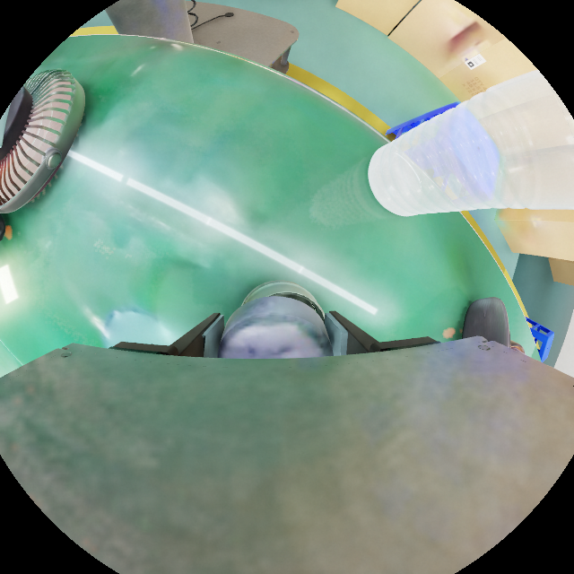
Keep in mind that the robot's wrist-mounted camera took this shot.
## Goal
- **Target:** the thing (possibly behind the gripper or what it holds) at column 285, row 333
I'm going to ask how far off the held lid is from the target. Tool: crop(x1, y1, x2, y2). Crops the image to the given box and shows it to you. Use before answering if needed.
crop(190, 270, 370, 450)
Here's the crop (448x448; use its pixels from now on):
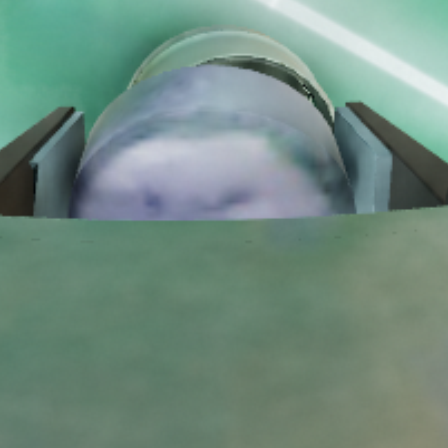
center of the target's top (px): (236, 159)
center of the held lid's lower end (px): (211, 180)
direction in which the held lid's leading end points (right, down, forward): [-0.05, -0.42, 0.91]
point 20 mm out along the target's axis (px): (250, 191)
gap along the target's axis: 12.8 mm
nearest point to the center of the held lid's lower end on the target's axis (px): (245, 178)
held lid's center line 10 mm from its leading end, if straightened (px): (217, 198)
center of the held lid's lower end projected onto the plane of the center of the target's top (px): (205, 160)
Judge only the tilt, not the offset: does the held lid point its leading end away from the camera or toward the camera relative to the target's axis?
toward
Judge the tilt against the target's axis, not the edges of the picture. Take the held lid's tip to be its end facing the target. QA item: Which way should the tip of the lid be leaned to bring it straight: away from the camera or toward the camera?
The tip should be leaned 11.4° away from the camera.
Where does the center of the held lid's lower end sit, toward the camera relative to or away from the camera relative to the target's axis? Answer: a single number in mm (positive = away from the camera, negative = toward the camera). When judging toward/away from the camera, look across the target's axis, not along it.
-2.7
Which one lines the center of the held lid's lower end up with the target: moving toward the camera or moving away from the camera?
away
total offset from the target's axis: 8.2 mm
